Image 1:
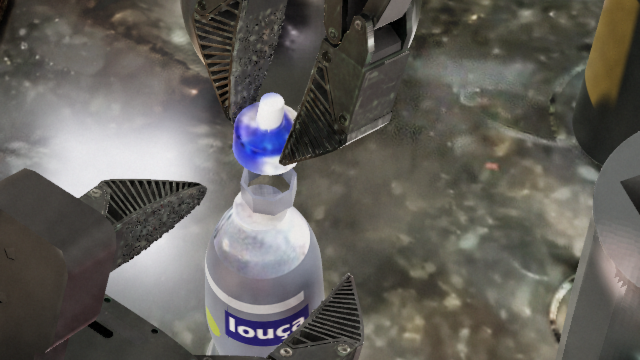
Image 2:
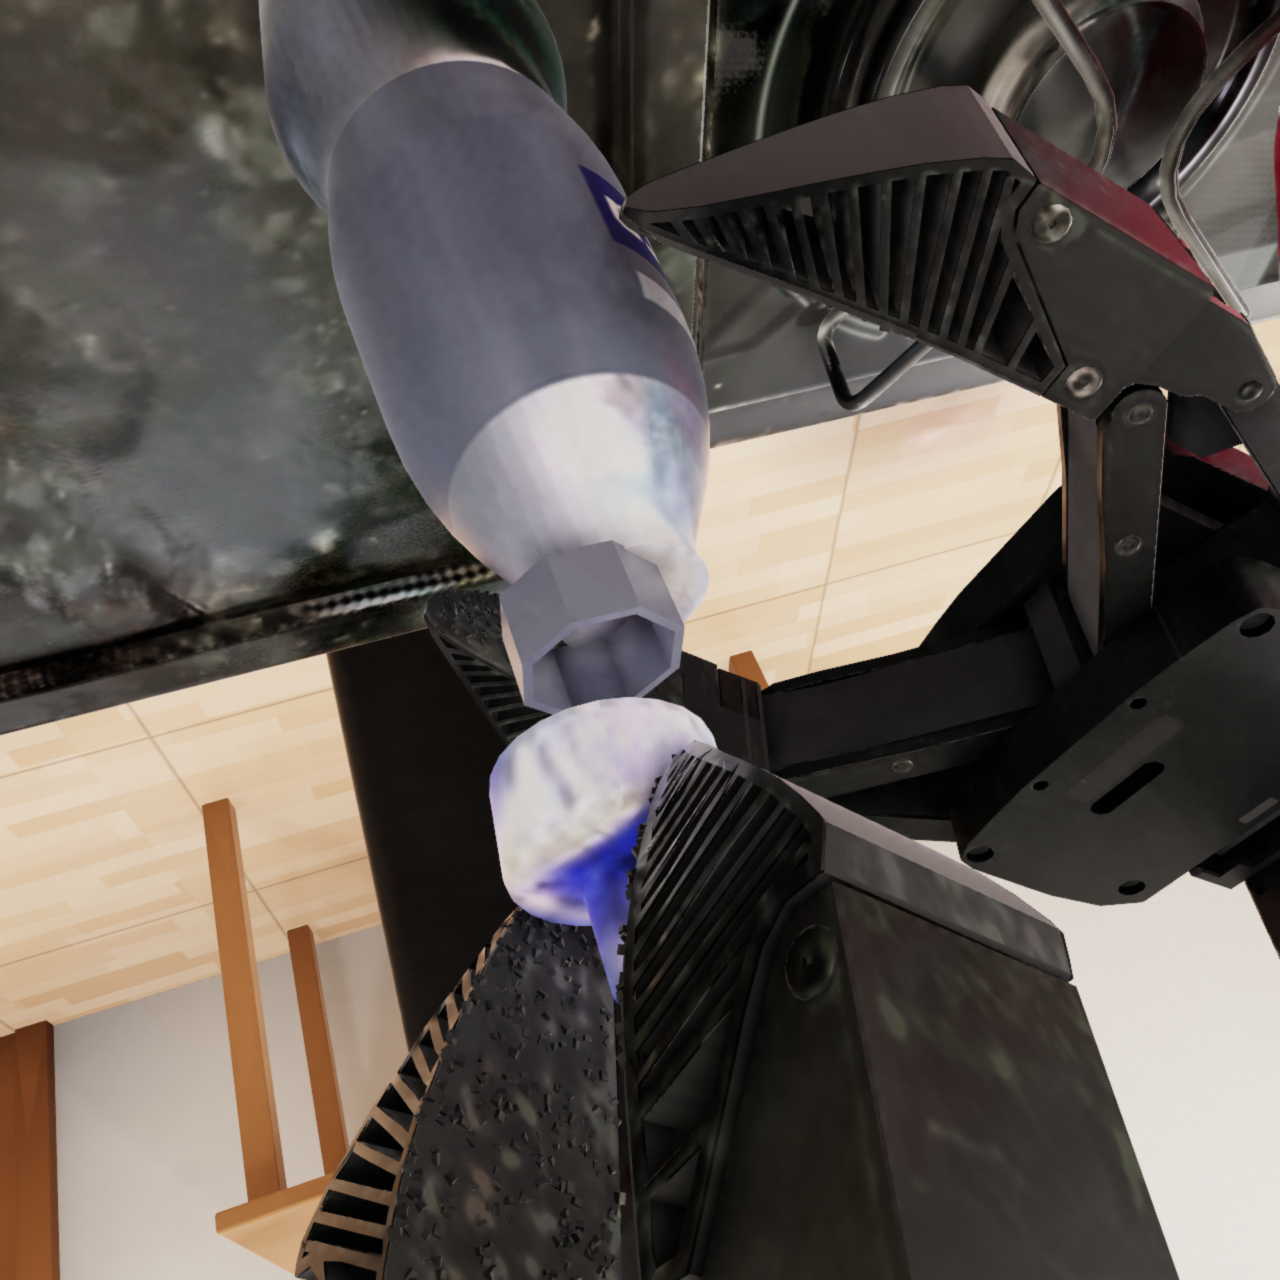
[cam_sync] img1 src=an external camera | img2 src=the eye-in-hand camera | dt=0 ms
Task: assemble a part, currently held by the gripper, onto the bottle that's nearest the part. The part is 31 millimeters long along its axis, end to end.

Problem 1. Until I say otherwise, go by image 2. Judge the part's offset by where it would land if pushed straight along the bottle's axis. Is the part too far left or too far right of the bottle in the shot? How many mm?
Left, 5.0 mm

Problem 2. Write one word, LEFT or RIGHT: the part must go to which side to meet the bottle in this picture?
RIGHT

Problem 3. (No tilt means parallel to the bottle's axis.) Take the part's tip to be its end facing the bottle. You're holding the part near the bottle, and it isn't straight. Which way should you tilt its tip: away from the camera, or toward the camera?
toward

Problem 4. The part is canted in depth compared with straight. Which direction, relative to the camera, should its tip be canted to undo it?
Toward the camera

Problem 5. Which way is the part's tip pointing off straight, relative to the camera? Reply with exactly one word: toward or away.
away

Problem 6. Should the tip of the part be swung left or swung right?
It should be swung left.

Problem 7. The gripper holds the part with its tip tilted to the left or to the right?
The tip is tilted to the right.
